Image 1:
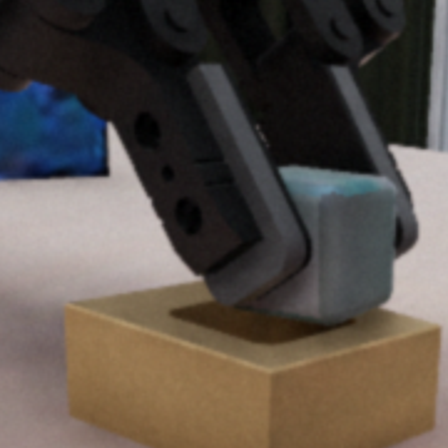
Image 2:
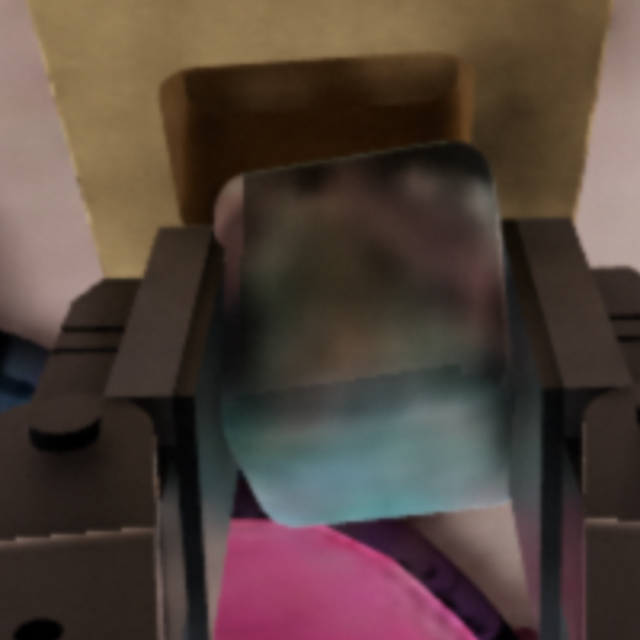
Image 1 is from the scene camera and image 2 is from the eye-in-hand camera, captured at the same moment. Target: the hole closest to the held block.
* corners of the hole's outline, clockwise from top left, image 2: (149, 59), (477, 51), (464, 231), (184, 238)
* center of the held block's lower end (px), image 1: (310, 307)

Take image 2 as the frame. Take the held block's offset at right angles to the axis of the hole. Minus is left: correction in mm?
-4.6 mm

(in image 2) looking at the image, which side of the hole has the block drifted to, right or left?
right
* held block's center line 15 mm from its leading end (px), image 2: (371, 359)
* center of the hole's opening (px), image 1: (263, 316)
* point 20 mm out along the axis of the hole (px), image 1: (265, 214)
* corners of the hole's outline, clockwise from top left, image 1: (153, 310), (259, 290), (369, 322), (267, 347)
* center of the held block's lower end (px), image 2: (368, 222)
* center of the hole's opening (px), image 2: (319, 152)
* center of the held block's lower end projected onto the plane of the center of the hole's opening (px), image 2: (367, 197)
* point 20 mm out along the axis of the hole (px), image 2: (320, 345)

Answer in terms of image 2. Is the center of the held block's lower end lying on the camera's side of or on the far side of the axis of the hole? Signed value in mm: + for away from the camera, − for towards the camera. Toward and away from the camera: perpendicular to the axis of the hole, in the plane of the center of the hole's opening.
7.9

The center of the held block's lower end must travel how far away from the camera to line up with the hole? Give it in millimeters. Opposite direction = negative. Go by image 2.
-7.9
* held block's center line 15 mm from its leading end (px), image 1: (309, 230)

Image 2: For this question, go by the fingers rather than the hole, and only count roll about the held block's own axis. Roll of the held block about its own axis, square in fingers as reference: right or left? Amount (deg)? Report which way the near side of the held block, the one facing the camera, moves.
9° left

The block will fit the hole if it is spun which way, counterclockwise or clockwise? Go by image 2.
clockwise

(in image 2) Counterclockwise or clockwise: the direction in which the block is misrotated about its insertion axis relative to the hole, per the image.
counterclockwise
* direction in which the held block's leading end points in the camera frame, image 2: [-0.01, -0.80, 0.60]

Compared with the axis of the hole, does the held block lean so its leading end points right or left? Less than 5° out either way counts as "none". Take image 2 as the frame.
none
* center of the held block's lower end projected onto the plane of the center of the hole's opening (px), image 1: (310, 322)

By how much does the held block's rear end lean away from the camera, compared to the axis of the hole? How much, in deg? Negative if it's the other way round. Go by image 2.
-3

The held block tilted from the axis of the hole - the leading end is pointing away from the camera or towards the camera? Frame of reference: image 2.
away

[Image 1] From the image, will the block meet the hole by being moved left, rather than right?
Yes

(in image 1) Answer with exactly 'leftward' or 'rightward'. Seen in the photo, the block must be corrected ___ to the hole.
leftward
